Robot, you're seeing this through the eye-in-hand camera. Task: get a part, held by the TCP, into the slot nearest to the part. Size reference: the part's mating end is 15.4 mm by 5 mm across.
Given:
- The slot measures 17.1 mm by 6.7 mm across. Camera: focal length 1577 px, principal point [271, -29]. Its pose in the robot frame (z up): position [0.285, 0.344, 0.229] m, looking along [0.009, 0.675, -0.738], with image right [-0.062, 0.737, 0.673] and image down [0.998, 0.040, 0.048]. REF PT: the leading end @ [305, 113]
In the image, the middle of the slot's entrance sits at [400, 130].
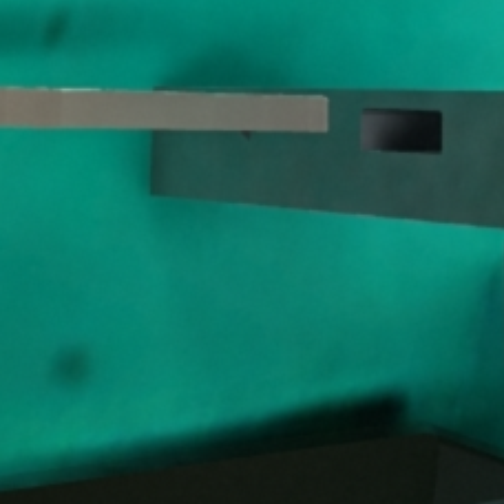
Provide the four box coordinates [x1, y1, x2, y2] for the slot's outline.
[360, 108, 442, 154]
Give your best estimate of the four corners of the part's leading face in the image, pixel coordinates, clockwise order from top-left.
[280, 95], [332, 96], [331, 131], [280, 129]
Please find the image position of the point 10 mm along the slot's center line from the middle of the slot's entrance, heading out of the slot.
[355, 129]
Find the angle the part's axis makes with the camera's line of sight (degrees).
60 degrees
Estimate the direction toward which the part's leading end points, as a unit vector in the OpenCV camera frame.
[0.88, 0.06, 0.47]
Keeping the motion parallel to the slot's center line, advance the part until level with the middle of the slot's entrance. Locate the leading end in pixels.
[413, 116]
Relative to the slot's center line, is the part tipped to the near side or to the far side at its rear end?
Far side
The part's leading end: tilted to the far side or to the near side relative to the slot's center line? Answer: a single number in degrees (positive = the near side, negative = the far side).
14
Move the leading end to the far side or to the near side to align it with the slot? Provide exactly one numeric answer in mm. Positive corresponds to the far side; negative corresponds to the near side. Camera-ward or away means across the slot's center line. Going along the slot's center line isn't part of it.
2.6
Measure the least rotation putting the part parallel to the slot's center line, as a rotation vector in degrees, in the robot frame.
[-14, 1, -2]
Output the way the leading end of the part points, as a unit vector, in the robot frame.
[0.01, 0.97, 0.25]
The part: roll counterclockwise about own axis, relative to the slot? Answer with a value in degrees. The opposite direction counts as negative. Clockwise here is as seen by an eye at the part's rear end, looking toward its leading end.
0
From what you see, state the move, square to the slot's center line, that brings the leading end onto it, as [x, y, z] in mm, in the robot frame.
[2.5, -0.1, -2.3]
